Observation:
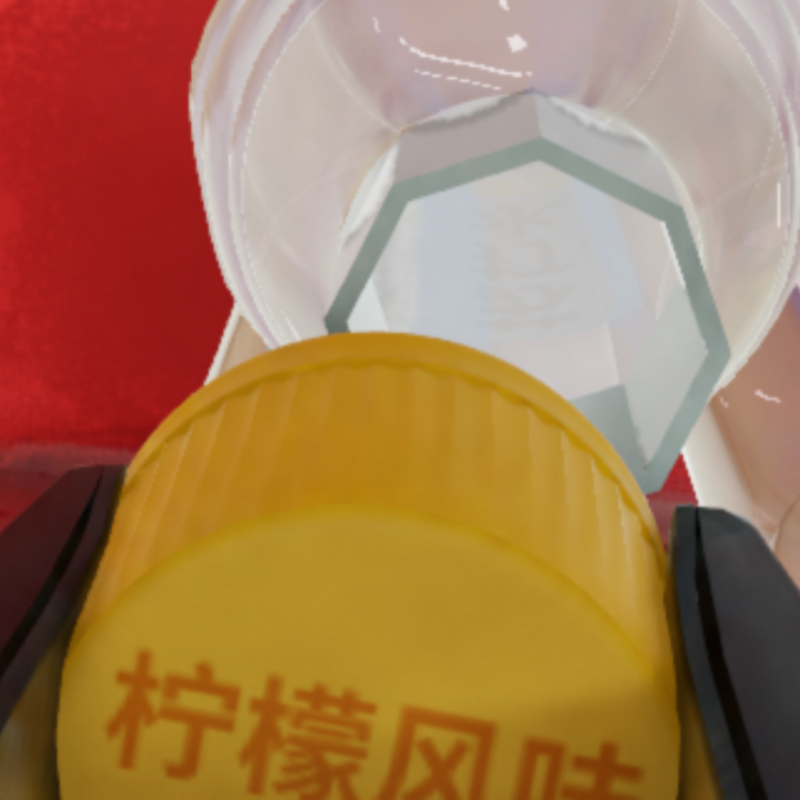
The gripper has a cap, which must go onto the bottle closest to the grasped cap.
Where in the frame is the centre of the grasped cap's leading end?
(380,610)
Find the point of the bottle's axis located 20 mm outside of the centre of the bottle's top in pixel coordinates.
(539,466)
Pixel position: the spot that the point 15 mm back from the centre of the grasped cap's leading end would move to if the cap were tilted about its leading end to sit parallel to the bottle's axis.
(363,769)
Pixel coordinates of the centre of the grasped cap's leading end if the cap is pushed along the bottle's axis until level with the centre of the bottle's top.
(394,470)
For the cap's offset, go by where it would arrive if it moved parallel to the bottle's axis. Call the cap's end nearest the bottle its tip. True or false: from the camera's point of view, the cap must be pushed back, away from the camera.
False
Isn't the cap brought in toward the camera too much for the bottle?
No
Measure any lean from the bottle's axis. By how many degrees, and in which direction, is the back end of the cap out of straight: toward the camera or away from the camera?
2°, away from the camera
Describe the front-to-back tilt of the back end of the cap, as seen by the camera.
Leaning away from the camera
